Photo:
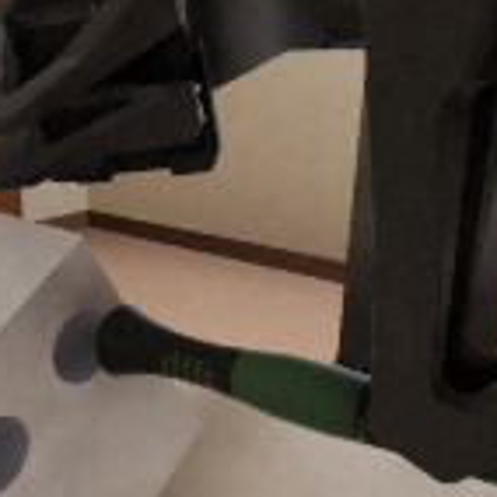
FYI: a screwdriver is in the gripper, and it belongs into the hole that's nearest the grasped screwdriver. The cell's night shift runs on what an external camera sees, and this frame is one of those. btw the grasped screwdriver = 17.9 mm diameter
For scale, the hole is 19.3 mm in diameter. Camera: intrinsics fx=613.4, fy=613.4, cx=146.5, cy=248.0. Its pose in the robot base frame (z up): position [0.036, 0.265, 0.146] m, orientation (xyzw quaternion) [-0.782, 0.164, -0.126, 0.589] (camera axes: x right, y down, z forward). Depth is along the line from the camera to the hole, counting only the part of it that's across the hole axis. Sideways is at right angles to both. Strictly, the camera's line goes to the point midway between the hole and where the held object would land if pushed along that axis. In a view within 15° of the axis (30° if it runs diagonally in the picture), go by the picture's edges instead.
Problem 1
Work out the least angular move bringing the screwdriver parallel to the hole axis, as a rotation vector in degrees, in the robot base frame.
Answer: [3, 1, -4]
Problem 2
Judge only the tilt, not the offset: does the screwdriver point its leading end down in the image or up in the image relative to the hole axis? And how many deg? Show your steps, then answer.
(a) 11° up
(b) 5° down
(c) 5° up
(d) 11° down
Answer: Leading end at [114, 337]
50 mm back along its center line: [301, 391]
If it were straight, that would be at [291, 411]
The difference has a component of 22.7 px up in the image
At about 5.12 px/mm, that's 22.7 / 5.12 = 4.4 mm
Its tail end leans asin(4.4 / 50) = 5° that way, so its leading end points down in the image
So: b
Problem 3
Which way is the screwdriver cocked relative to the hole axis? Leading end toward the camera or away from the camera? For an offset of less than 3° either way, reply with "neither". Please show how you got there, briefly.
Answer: If it were straight, the screwdriver would be seen about 49° from end-on
It's seen about 50° from end-on
Its tail end leans 50 - 49 = 1° away from the camera, so its leading end points toward the camera
So: neither
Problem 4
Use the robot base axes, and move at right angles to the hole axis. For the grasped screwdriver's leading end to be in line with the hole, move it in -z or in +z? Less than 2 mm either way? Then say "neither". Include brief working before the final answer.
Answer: Move down in the image ≈ 4.8 mm, along [-0.52, -0.22, -0.82]
Move away from the camera ≈ -5.3 mm, along [0.76, 0.32, -0.57]
z: 4.8 × -0.82 + -5.3 × -0.57 = -0.9 mm
So: neither
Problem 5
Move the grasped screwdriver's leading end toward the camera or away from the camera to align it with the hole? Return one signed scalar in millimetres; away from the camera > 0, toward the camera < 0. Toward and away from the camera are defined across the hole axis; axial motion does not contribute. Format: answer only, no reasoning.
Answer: -5.3
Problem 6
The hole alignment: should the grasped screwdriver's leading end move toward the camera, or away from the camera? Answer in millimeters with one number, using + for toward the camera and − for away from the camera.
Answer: 5.3
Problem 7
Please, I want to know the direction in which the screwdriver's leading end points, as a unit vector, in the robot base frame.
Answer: [-0.45, 0.89, -0.06]
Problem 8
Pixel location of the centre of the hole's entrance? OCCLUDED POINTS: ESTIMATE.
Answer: [84, 346]
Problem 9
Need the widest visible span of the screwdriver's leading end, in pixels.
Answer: 70
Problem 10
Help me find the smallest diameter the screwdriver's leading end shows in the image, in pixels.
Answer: 44
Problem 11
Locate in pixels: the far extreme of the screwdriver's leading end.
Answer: [134, 346]
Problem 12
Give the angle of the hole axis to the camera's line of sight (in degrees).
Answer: 46
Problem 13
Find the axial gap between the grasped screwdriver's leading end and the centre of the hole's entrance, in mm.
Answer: 3.5
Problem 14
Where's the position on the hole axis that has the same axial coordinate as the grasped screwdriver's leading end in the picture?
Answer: [93, 350]
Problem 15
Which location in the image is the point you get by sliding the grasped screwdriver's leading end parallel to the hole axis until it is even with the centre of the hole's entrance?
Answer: [105, 333]
